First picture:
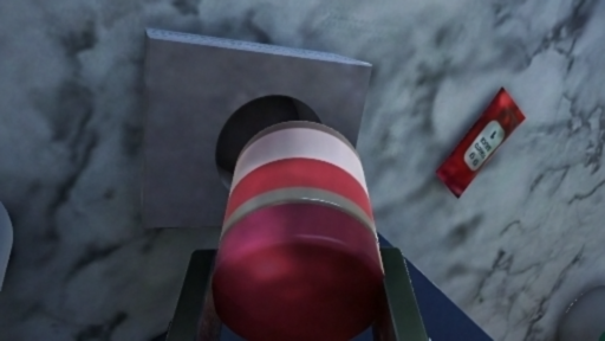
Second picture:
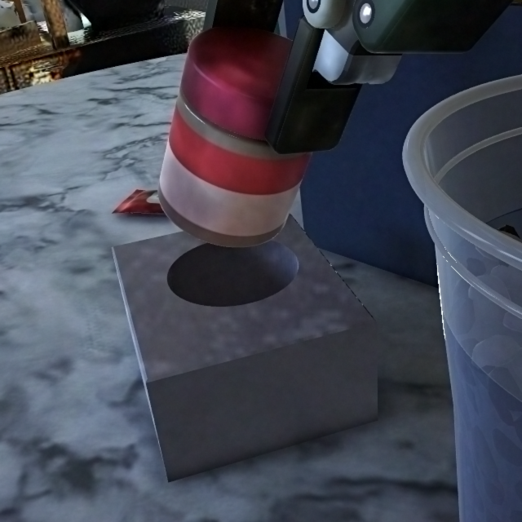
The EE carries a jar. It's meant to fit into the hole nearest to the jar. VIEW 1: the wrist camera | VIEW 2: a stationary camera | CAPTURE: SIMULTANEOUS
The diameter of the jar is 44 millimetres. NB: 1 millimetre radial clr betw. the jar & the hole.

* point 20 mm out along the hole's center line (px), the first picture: (289, 171)
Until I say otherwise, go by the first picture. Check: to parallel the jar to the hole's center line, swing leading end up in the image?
no
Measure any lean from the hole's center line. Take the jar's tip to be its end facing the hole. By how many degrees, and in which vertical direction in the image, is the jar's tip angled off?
13° up
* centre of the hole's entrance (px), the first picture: (273, 152)
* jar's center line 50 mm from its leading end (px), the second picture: (260, 73)
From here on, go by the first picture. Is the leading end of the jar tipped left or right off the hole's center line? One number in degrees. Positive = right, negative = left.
19
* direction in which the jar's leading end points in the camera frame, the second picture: [-0.26, 0.71, 0.65]
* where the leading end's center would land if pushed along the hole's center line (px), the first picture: (278, 151)
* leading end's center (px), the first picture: (298, 173)
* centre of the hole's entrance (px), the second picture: (232, 269)
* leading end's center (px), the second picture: (221, 206)
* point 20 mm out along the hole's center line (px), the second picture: (226, 218)
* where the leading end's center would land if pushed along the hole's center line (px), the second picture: (229, 266)
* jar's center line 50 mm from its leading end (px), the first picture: (298, 290)
